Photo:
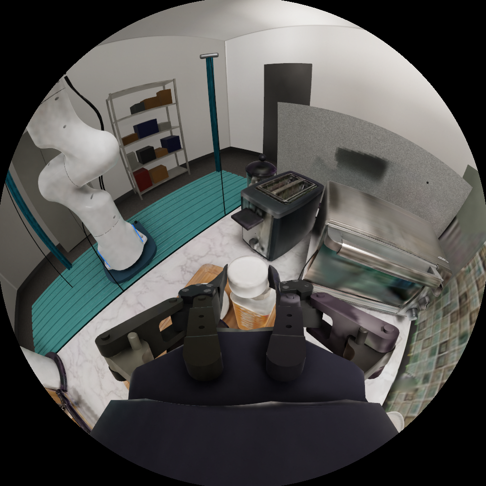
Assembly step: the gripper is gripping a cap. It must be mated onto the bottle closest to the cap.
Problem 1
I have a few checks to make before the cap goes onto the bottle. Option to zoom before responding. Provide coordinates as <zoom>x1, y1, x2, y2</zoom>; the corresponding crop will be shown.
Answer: <zoom>200, 220, 300, 320</zoom>
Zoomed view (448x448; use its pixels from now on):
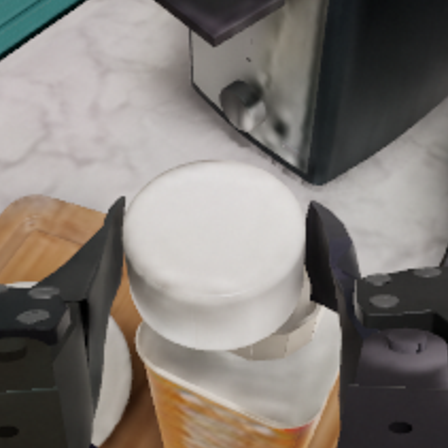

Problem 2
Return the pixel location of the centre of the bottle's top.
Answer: (264, 277)

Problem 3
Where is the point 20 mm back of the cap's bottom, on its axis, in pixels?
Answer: (215, 225)

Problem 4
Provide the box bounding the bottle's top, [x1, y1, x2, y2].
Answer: [199, 222, 330, 337]

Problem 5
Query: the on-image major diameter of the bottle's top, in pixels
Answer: 131 px

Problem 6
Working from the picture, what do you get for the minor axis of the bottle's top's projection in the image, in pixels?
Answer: 114 px

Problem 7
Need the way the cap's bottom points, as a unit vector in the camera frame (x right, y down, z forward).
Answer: [0.04, 0.76, 0.65]

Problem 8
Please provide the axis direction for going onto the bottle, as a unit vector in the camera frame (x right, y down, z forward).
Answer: [0.02, 0.67, 0.74]

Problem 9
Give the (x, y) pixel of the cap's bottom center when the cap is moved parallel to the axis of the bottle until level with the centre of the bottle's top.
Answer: (216, 319)

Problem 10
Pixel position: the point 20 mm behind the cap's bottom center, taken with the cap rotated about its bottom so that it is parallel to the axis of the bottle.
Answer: (216, 235)

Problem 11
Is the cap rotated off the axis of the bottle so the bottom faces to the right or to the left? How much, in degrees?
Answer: Right, 1°

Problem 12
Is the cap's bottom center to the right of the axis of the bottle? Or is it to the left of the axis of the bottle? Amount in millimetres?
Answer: Left, 12.5 mm

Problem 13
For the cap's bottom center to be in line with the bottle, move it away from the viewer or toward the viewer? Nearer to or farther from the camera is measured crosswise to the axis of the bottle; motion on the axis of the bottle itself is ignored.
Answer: Away

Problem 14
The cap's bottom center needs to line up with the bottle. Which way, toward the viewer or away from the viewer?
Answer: Away

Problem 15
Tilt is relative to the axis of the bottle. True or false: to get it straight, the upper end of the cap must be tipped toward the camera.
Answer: True

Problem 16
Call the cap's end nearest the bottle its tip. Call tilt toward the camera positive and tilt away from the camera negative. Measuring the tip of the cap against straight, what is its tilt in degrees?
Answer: +7°
